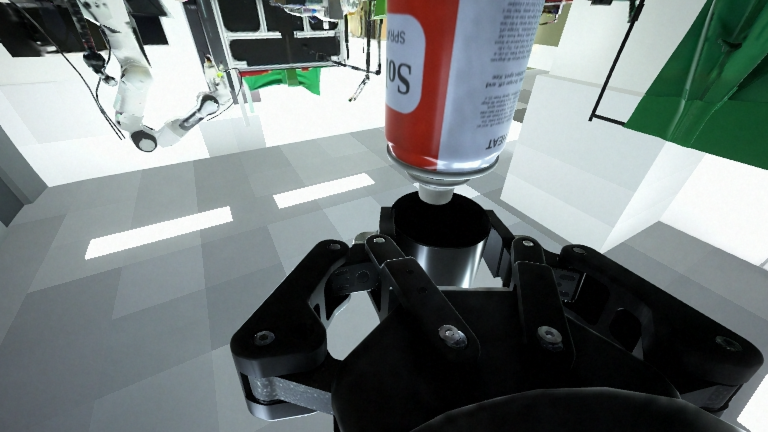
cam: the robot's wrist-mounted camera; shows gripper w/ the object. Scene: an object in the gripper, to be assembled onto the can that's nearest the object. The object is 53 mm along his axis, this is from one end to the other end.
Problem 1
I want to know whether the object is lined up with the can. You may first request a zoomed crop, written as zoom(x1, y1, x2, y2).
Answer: zoom(370, 150, 540, 320)
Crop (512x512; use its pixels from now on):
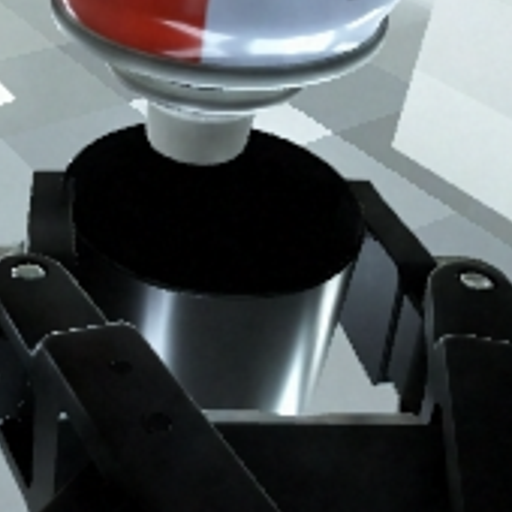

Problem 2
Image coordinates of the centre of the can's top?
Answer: [195, 139]

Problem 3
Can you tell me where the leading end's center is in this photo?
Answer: [209, 195]

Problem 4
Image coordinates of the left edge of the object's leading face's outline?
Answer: [62, 174]

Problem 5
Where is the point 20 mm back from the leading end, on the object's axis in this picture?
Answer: [195, 282]

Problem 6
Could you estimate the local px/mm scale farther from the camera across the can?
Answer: 3.1

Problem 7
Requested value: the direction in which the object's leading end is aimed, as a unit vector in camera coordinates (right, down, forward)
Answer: [0.02, -0.81, -0.59]

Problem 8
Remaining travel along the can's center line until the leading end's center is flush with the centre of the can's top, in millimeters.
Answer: 10.8 mm

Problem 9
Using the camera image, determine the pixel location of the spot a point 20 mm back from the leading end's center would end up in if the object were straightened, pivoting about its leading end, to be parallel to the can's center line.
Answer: [196, 281]

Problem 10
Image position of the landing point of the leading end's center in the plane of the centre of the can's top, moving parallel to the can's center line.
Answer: [218, 143]

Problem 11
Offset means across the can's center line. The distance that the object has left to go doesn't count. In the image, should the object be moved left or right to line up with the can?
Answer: Left

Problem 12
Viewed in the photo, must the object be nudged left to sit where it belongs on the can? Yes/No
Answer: Yes

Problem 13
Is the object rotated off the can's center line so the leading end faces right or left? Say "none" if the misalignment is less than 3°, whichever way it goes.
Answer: none

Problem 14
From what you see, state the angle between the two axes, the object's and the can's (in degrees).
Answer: 0
